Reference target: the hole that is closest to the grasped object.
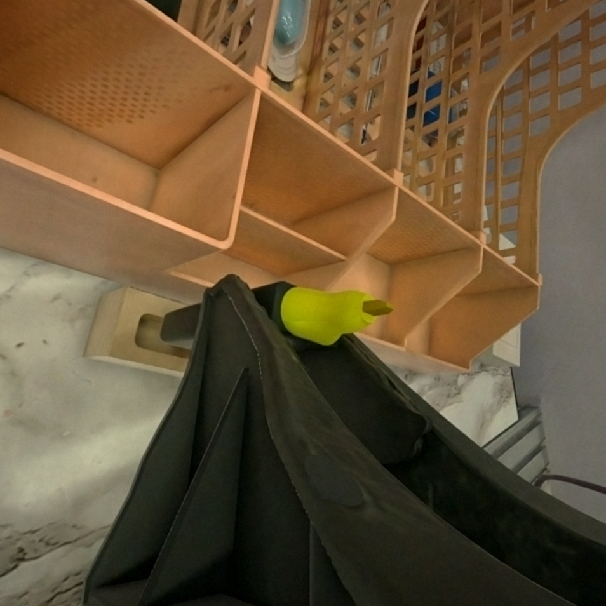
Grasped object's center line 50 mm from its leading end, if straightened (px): [261, 326]
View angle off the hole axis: 24°
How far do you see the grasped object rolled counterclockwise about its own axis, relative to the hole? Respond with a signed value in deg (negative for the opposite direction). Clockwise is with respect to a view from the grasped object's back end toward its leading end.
0
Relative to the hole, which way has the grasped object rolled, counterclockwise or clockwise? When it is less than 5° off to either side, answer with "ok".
ok
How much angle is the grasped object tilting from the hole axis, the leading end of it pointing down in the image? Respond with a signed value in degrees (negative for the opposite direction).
1
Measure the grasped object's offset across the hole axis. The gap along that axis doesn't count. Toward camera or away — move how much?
2.7 mm toward the camera.
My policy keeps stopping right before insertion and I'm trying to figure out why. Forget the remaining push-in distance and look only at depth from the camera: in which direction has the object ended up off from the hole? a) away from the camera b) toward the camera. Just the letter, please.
a
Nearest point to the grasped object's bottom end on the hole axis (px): [181, 335]
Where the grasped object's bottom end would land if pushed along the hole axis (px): [175, 335]
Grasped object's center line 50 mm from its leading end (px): [261, 323]
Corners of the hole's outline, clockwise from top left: [141, 311], [201, 328], [194, 360], [132, 346]
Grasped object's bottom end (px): [188, 334]
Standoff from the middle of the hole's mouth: 12.0 mm
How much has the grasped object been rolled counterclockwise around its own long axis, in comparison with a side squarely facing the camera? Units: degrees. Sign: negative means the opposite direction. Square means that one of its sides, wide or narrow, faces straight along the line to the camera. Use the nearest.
-22
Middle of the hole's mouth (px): [169, 336]
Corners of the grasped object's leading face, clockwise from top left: [163, 311], [217, 327], [211, 355], [155, 341]
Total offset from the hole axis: 2.8 mm
